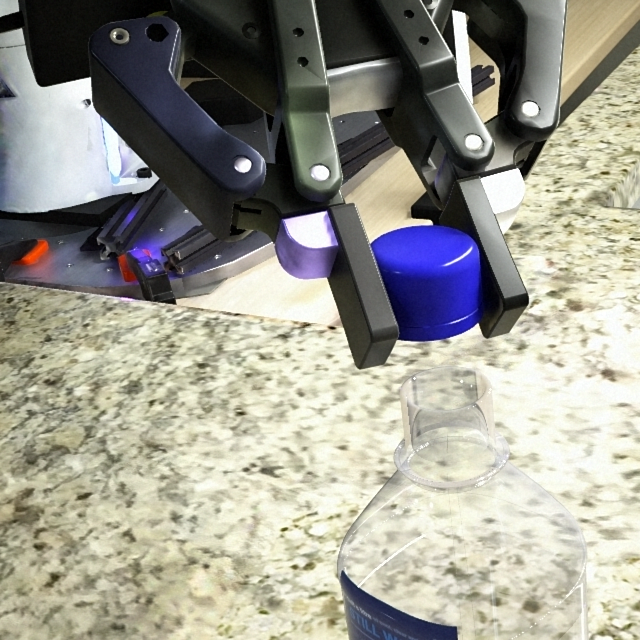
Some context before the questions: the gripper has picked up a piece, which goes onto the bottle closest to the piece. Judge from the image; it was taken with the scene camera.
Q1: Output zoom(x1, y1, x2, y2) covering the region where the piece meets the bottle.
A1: zoom(230, 170, 610, 550)
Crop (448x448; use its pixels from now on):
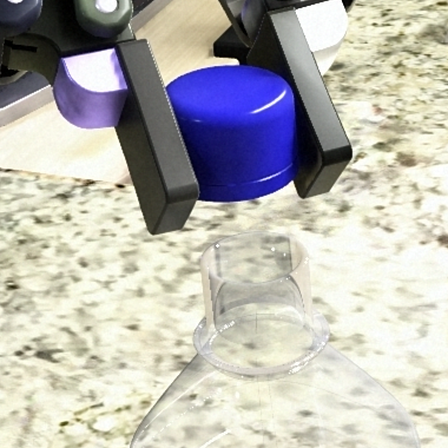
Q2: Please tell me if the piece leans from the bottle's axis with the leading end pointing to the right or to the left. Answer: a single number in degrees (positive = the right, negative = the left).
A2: -2
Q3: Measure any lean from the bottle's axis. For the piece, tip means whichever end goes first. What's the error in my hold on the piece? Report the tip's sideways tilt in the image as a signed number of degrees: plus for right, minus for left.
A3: -2°
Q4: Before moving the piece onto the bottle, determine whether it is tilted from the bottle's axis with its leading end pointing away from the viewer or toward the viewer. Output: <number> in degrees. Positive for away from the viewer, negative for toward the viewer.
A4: 0
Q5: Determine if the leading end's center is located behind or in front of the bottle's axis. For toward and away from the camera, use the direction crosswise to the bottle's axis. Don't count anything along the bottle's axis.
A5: in front
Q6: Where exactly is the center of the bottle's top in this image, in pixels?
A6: [253, 258]
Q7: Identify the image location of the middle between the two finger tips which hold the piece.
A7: [251, 198]
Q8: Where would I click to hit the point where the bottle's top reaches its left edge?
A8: [199, 263]
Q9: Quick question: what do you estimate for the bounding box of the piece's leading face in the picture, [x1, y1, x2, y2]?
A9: [160, 140, 298, 203]
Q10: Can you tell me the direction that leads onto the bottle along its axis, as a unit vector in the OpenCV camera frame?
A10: [0.12, 0.88, 0.45]
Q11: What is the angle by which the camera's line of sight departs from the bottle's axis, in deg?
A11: 59°
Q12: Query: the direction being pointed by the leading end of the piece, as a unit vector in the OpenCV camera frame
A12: [0.09, 0.89, 0.45]
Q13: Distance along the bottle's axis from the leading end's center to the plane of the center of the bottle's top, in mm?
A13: 28.6 mm
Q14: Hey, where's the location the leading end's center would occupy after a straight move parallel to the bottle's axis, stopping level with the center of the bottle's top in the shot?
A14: [240, 282]
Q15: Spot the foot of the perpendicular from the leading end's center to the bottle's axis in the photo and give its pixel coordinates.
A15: [243, 148]
